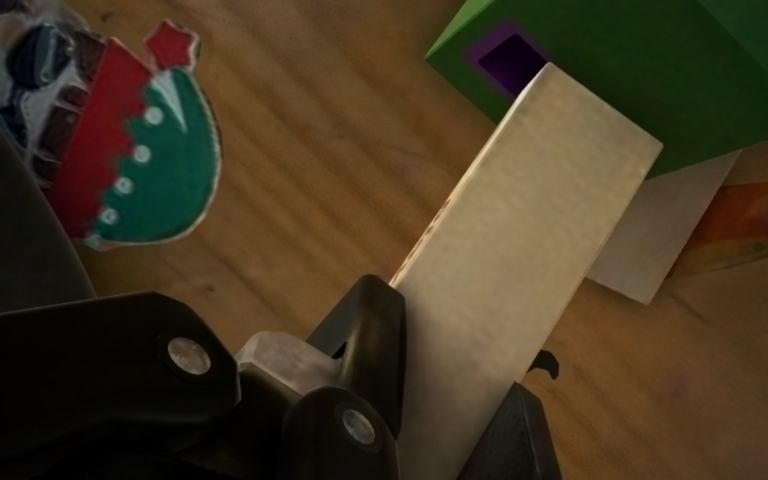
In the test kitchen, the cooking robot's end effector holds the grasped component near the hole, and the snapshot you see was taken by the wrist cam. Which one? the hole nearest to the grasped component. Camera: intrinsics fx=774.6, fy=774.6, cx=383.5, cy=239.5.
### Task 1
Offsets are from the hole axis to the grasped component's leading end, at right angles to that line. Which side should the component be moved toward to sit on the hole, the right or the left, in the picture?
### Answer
left

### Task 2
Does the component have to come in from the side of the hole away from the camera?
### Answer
No

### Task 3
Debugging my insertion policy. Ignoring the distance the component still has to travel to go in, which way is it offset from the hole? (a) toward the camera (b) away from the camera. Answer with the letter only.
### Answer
a

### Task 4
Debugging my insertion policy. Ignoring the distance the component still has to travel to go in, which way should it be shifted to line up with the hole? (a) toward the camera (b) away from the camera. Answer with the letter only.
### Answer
b

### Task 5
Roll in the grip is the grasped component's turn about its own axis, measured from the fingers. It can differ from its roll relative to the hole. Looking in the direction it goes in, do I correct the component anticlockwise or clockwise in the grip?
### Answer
clockwise

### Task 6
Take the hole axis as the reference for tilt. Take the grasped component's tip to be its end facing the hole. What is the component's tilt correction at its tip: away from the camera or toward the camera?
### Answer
The tip needs 5° away from the camera.

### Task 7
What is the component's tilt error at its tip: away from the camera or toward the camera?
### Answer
The tip is off by 5° toward the camera.

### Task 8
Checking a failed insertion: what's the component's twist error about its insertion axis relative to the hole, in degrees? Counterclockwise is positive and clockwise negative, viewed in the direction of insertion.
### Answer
12°
